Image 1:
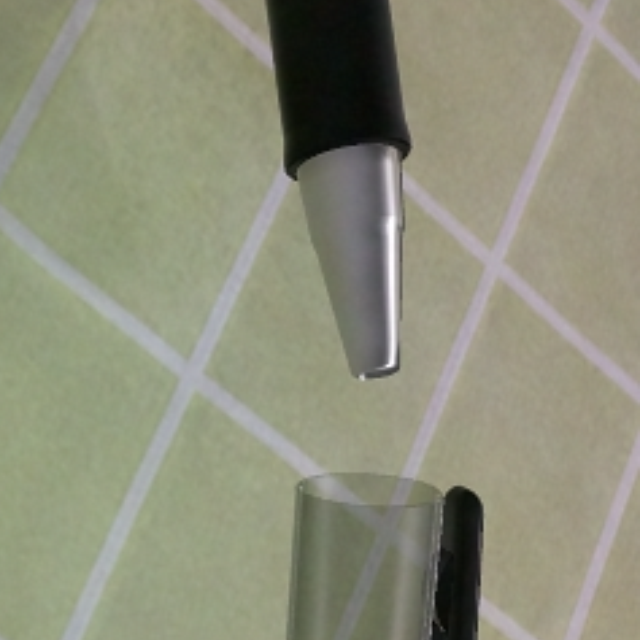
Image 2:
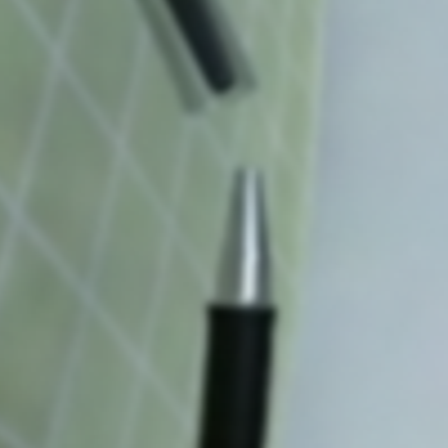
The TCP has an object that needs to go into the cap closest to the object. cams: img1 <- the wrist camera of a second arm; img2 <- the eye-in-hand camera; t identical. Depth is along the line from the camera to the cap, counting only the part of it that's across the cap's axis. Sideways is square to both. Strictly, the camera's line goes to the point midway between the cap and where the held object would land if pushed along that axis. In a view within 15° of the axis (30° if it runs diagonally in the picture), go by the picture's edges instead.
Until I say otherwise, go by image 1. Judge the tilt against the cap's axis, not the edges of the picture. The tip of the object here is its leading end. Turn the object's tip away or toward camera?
away
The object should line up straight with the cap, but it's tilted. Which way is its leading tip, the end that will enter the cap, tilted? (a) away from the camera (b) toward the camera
b
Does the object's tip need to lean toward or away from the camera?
It needs to lean away from the camera.
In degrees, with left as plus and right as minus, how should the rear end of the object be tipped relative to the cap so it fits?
-11°
